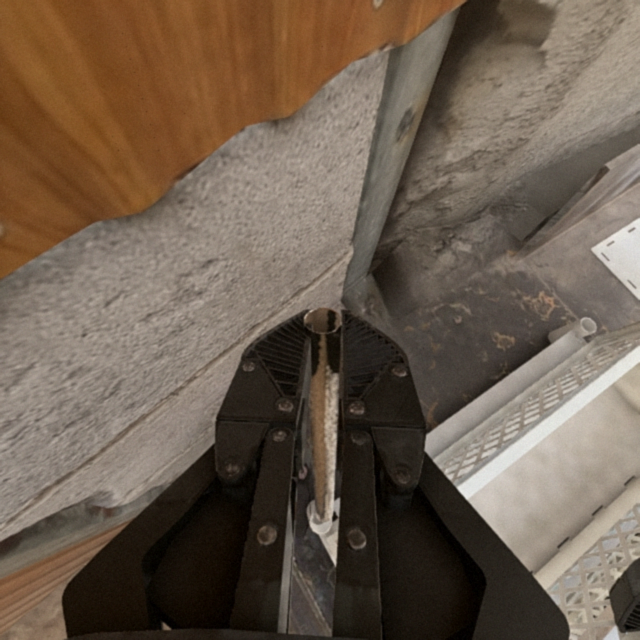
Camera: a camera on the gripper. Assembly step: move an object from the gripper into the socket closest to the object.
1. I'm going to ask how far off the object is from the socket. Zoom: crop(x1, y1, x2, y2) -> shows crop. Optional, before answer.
crop(280, 450, 380, 550)
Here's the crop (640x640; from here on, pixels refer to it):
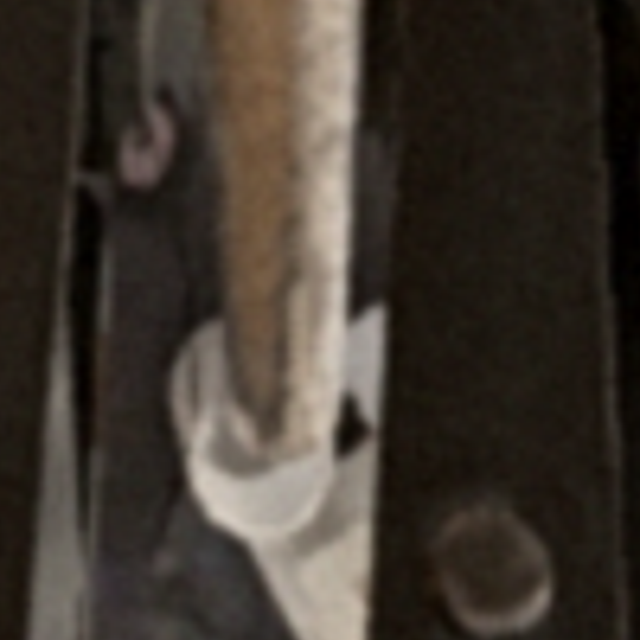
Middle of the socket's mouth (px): [261, 456]
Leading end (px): [283, 398]
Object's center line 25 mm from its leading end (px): [282, 333]
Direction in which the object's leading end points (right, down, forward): [0.01, 0.73, 0.68]

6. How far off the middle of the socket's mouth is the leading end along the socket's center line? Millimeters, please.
Hard to tell from nearly end-on: roughly 5 to 41 mm. A look from the side would help.
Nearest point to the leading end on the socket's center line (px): [267, 470]
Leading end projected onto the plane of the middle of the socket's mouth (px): [276, 386]

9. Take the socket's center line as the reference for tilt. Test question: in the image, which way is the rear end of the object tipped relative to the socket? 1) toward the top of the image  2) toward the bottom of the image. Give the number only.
1

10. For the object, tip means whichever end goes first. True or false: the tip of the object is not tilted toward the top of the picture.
True

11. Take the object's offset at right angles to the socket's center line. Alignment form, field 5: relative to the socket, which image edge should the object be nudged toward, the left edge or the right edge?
Left edge

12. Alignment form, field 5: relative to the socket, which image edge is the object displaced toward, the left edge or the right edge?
Right edge

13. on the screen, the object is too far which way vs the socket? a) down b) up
b

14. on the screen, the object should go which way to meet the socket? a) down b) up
a

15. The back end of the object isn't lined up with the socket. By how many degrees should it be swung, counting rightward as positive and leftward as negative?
+5°

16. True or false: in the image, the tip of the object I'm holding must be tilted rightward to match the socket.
False
